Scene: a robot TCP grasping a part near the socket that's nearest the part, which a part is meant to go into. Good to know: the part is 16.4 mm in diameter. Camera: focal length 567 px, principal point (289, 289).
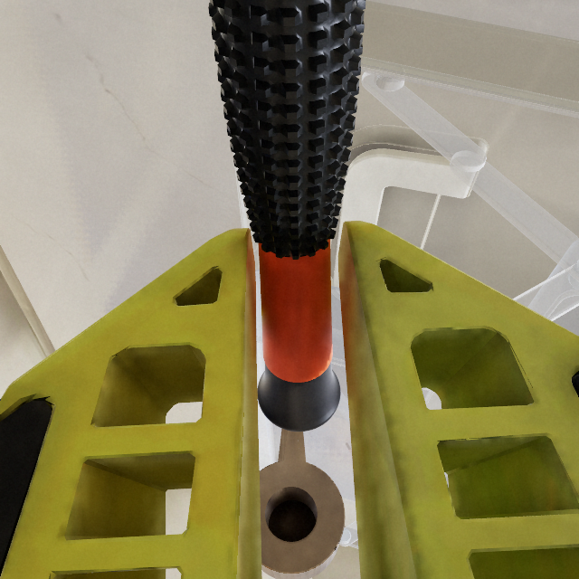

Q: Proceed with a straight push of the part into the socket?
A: Not yet. Swing the part's rear end 4.2° down in the image, pivoting on its leading end. Move the part 4 mm left and 2 mm up in the image. Then guide it straight in.

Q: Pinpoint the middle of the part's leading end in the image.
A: (299, 394)

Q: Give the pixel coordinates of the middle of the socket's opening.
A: (291, 513)

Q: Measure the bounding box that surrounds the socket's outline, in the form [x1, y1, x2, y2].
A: [265, 486, 317, 541]

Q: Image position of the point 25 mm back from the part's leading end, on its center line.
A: (296, 325)

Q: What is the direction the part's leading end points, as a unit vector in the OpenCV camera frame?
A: [0.03, 0.60, 0.80]

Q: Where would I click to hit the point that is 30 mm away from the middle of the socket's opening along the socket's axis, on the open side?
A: (289, 495)

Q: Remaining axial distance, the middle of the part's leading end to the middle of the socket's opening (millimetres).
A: Unclear from nearly end-on: about 114 to 138 mm. A look from the side would help.

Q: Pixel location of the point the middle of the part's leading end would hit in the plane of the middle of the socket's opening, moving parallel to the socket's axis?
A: (301, 518)
